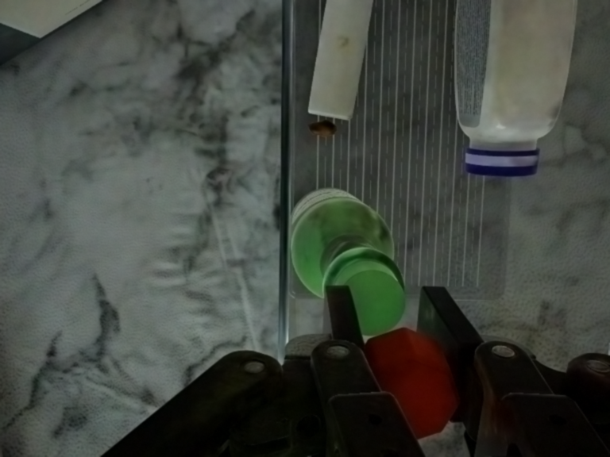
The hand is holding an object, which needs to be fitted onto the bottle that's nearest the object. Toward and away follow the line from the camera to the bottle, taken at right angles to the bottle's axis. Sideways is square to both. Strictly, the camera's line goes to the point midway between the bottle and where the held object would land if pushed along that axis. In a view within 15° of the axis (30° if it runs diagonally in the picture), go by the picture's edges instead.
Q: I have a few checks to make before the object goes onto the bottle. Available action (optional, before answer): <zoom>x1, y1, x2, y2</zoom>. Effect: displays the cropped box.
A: <zoom>220, 190, 480, 450</zoom>
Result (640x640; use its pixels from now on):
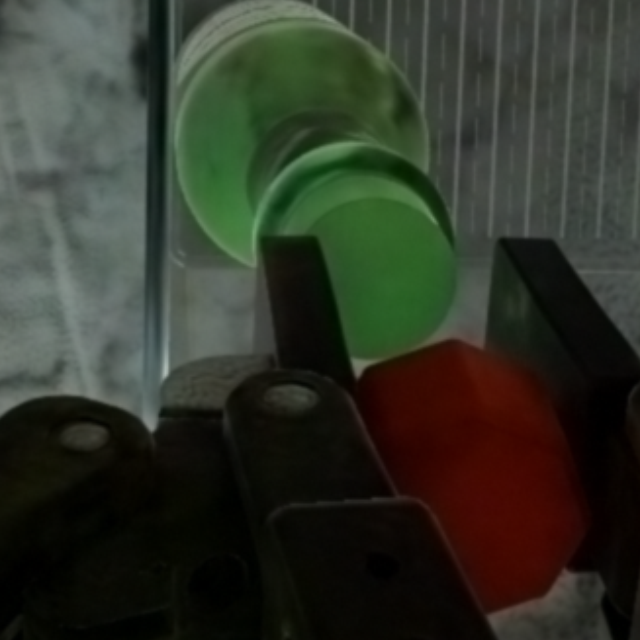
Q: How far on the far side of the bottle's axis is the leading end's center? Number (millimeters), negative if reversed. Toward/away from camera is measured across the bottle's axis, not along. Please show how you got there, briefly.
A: Leading end at (443, 444), bottle at (373, 280)
Gap along the axis ≈ 37.0 mm
Pushed straight on, it lands at (384, 331)
Its miss has a component of 50.7 px further from the camera
Scale that way ≈ 7.4 px/mm
Offset = 50.7 / 7.4 = 6.9 mm
So: 6.9
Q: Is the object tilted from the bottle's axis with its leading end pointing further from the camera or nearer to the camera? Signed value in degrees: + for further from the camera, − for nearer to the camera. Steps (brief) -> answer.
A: If it were straight, the object would be seen about 25° from end-on
It's seen about 35° from end-on
Its tail end leans 35 - 25 = 10° further from the camera, so its leading end points nearer to the camera
So: -10
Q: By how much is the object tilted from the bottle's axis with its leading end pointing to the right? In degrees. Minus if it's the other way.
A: 5
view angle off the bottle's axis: 18°
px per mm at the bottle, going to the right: 7.8
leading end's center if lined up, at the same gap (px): (430, 380)
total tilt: 11°
